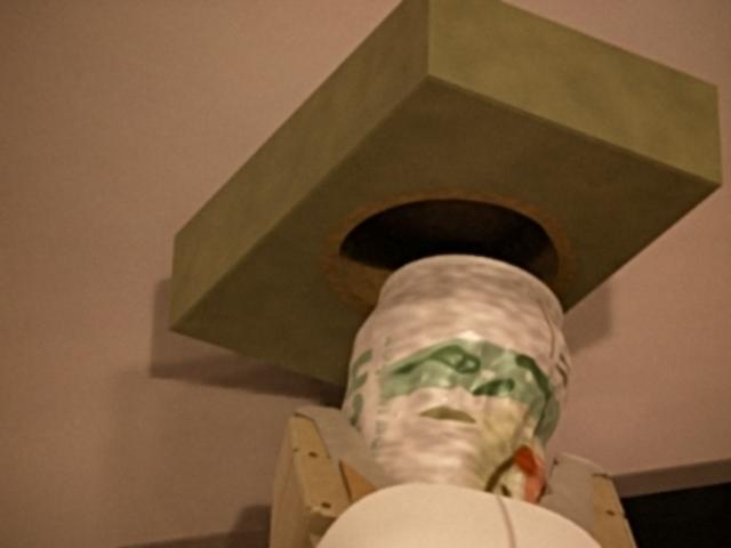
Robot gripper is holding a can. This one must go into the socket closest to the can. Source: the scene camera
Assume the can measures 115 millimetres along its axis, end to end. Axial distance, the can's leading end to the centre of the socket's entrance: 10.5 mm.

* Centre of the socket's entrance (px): (449, 262)
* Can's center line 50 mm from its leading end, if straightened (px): (470, 456)
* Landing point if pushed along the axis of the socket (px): (471, 279)

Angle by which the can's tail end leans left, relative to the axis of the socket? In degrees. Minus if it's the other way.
7

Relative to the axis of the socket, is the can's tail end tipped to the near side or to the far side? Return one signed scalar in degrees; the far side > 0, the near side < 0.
-3

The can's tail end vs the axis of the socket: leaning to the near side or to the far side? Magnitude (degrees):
Near side, 3°

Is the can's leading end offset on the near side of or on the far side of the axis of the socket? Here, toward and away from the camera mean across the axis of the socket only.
Far side
